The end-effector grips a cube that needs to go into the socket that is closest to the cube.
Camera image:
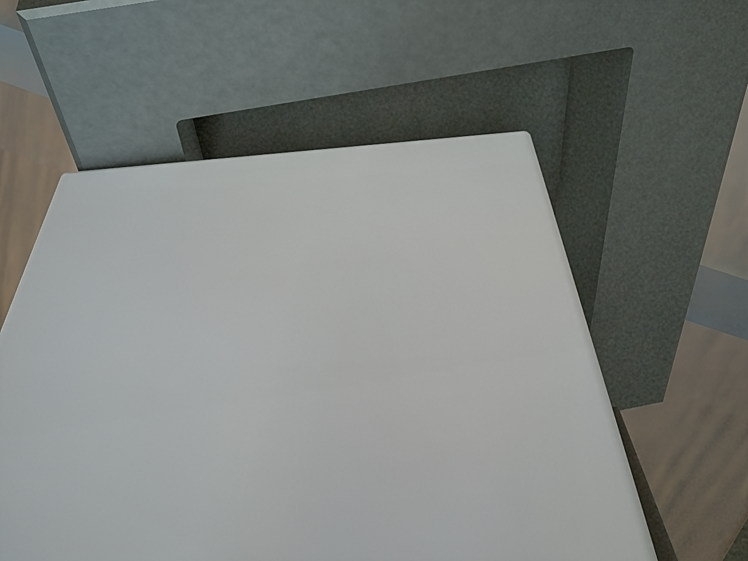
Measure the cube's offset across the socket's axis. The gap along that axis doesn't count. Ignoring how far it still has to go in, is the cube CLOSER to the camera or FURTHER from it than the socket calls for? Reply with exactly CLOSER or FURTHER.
FURTHER

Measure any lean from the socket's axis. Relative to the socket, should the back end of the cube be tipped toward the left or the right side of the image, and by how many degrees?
Toward the right side, 8.3 degrees

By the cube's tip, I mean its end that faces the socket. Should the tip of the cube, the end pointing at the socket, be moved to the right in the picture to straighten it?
No

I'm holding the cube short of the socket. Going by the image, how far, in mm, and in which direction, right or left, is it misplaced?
17.7 mm, left

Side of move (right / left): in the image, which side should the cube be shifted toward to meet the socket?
Right

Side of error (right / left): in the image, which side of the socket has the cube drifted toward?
Left

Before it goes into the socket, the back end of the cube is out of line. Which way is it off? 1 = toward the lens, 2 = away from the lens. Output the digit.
1

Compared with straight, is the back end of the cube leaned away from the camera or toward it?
Toward the camera
